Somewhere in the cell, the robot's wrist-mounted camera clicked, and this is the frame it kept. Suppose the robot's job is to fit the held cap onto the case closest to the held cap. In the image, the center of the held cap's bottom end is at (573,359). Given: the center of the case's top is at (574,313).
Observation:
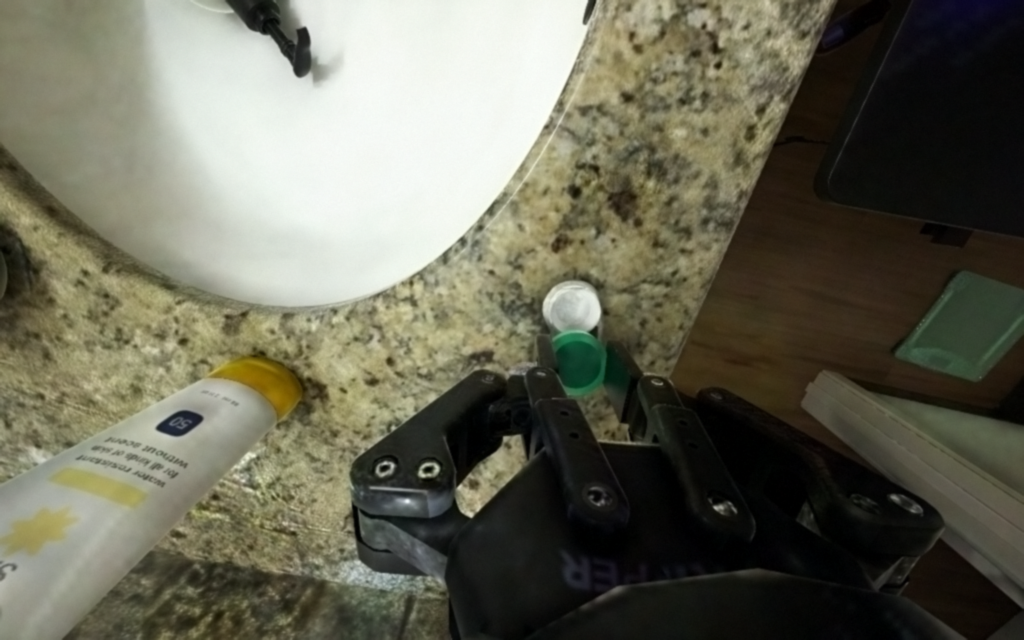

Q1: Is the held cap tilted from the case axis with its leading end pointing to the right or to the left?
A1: left

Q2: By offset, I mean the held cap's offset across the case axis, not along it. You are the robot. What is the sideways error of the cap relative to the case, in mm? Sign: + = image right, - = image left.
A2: -7.8 mm

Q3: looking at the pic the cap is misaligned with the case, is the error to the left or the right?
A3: to the left

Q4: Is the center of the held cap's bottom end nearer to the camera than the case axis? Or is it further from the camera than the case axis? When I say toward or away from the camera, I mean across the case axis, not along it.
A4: further

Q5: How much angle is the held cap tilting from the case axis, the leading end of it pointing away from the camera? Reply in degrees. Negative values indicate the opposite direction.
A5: 12

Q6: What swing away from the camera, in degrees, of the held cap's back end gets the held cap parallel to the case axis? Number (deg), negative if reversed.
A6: 12

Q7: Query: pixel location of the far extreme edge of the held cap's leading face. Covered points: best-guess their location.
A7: (583,387)

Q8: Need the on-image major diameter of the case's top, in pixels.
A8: 52

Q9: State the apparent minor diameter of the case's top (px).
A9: 48

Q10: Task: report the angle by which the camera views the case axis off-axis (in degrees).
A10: 22

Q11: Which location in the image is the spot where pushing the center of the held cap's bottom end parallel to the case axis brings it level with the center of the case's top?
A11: (570,348)

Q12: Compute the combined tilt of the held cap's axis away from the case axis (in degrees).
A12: 13
